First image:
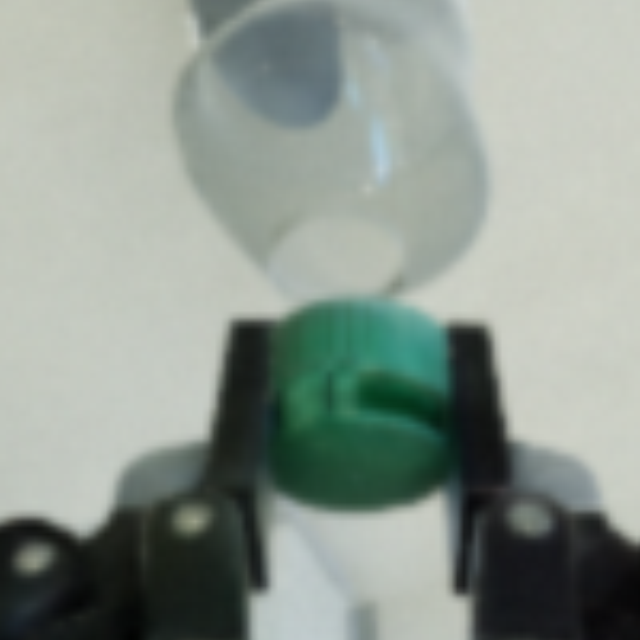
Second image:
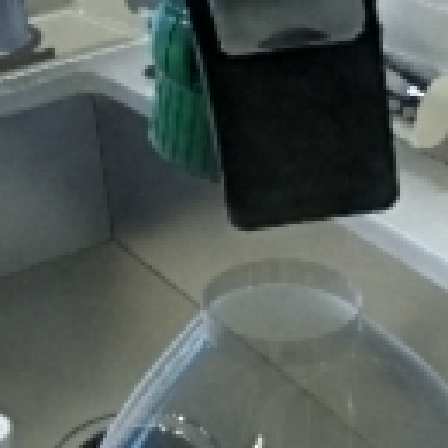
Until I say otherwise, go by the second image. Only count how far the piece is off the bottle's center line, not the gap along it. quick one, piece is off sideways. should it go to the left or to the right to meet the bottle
to the right

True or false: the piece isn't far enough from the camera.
False

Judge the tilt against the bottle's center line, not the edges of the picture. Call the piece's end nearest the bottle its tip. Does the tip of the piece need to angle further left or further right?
Further right

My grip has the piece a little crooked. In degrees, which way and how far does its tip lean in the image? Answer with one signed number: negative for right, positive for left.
11°

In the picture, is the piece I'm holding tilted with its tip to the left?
Yes
